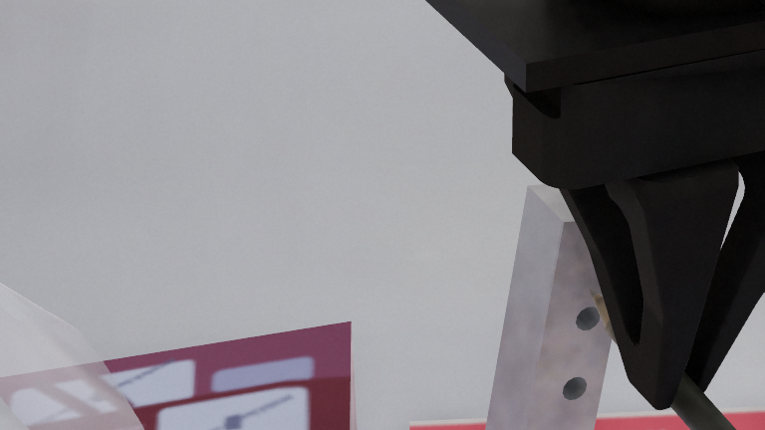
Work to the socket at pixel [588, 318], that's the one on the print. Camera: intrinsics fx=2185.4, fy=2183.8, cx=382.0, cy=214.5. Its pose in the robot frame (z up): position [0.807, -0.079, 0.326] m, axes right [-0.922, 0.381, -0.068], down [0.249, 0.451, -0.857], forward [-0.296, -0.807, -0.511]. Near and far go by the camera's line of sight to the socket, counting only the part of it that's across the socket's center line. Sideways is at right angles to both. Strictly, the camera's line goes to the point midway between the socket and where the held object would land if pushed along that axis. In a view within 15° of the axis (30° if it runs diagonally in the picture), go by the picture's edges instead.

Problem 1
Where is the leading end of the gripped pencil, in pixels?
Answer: (588, 288)
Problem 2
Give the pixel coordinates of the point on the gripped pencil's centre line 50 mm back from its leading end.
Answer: (693, 406)
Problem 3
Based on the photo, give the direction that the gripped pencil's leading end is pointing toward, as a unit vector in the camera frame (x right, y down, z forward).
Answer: [-0.38, -0.48, 0.79]
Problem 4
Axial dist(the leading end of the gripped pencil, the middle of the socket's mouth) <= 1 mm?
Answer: yes
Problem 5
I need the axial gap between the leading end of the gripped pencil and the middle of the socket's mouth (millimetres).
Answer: 0.4 mm
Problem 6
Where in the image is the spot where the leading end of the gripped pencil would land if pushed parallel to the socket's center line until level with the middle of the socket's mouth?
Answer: (588, 287)
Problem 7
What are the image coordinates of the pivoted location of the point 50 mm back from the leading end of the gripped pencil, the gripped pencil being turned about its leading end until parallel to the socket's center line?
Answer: (695, 399)
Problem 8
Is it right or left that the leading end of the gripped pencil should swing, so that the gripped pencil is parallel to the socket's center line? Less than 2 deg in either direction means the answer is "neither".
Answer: neither
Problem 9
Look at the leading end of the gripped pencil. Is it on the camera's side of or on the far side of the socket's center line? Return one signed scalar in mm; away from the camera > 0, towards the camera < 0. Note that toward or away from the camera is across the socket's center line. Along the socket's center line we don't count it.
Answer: -7.1
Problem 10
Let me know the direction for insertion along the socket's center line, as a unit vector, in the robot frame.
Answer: [0.00, -1.00, 0.00]
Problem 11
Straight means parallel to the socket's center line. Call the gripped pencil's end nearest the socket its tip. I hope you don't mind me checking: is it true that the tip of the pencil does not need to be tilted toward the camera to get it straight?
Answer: Yes
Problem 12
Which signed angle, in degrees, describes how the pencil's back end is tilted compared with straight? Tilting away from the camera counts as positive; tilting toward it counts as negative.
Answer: +2°
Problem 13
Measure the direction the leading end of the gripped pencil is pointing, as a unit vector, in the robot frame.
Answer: [-0.01, -1.00, 0.04]
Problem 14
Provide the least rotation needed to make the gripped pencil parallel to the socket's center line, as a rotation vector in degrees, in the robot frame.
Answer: [2, 0, 0]
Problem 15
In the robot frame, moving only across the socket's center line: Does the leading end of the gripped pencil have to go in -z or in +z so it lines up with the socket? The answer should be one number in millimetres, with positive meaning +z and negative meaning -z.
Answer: -8.7
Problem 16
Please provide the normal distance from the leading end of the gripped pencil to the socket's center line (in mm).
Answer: 8.7 mm
